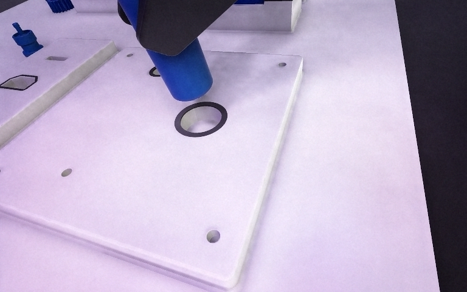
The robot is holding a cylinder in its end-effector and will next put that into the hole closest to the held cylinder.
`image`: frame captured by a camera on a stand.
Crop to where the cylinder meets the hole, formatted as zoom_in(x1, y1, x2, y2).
zoom_in(110, 0, 260, 150)
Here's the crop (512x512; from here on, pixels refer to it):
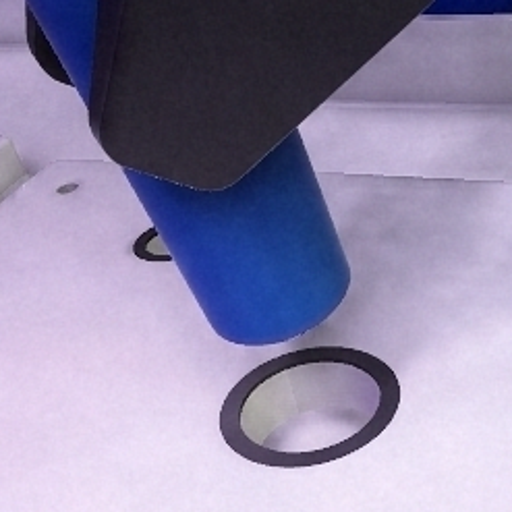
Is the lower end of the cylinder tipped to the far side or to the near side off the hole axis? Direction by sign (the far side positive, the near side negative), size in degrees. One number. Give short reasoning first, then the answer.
If it were straight, the cylinder would be seen about 58° from end-on
It's seen about 53° from end-on
Its upper end leans 58 - 53 = 5° to the near side, so its lower end points to the far side
Answer: 5
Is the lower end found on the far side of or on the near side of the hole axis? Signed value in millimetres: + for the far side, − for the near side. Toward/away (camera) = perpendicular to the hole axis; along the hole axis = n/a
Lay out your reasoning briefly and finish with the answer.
Lower end at (279, 294), hole at (309, 402)
Gap along the axis ≈ 15.5 mm
Pushed straight in, it lands at (309, 404)
Its miss has a component of 1.4 px to the near side
Scale that way ≈ 5.26 px/mm
Offset = 1.4 / 5.26 = 0.3 mm
Answer: -0.3
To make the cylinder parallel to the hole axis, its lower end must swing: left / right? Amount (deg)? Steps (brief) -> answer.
Lower end at (279, 294)
10 mm back along its center line: (244, 218)
If it were straight, that would be at (256, 208)
The difference has a component of 14.1 px left
At about 10.17 px/mm, that's 14.1 / 10.17 = 1.4 mm
Its upper end leans asin(1.4 / 10) = 8° that way, so its lower end points right
Answer: 8° left
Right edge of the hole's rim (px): (379, 384)
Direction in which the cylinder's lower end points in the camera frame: [0.23, 0.57, 0.79]
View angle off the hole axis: 51°
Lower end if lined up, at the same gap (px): (279, 293)
